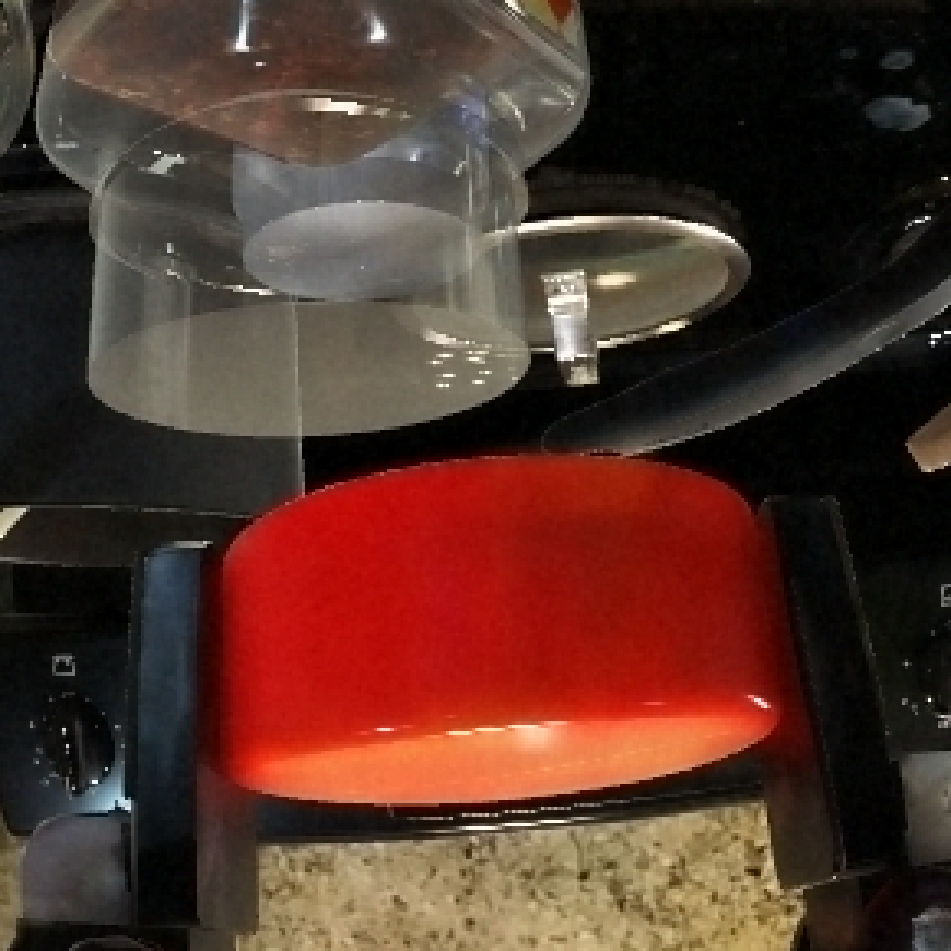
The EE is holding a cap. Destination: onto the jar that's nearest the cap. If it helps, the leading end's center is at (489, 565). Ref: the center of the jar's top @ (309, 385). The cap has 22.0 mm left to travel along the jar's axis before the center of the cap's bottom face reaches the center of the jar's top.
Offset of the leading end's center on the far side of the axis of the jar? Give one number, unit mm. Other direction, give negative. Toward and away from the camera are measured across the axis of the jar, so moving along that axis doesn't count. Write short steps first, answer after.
Leading end at (489, 565), jar at (309, 385)
Gap along the axis ≈ 22.0 mm
Pushed straight on, it lands at (473, 367)
Its miss has a component of 7.9 px towards the camera
Scale that way ≈ 2.58 px/mm
Offset = 7.9 / 2.58 = 3.1 mm
=> -3.1

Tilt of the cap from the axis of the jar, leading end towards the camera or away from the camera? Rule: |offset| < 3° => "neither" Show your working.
If it were straight, the cap would be seen about 85° from end-on
It's seen about 71° from end-on
Its tail end leans 85 - 71 = 14° towards the camera, so its leading end points away from the camera
=> Away

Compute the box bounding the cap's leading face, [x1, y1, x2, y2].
[224, 448, 751, 635]

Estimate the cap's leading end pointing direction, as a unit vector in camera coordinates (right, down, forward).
[-0.08, -0.87, 0.49]

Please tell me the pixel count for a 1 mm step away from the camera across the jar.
2.6

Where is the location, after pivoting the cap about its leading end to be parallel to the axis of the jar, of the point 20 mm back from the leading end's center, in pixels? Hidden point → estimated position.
(506, 752)
